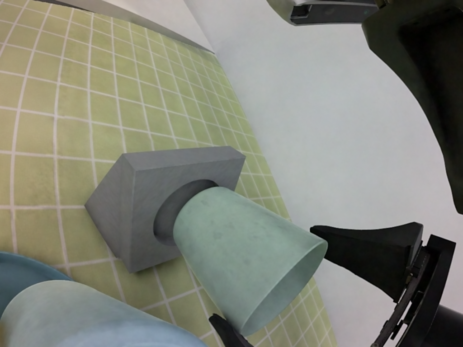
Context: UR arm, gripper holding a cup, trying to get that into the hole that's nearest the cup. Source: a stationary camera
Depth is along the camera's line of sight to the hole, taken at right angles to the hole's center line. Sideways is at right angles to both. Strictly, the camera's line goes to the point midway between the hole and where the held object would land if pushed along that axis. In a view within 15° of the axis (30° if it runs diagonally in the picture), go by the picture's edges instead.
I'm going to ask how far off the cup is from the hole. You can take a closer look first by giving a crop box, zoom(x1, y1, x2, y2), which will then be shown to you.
zoom(140, 127, 360, 347)
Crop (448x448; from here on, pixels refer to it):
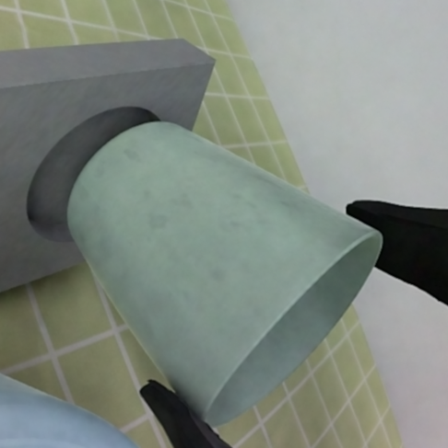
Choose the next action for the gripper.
Tilt the cup's tail end 4 deg away from the camera, pivoting on its leading end. Move the cup 5.9 mm left and 6.0 mm towards the camera. Then push it straight in.
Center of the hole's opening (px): [101, 179]
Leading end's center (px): [129, 185]
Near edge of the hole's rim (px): [61, 138]
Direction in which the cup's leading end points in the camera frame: [-0.65, -0.44, 0.62]
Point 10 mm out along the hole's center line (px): [117, 195]
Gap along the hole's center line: 6.6 mm
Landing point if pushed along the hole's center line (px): [119, 174]
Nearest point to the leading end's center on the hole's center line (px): [111, 190]
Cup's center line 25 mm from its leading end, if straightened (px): [173, 228]
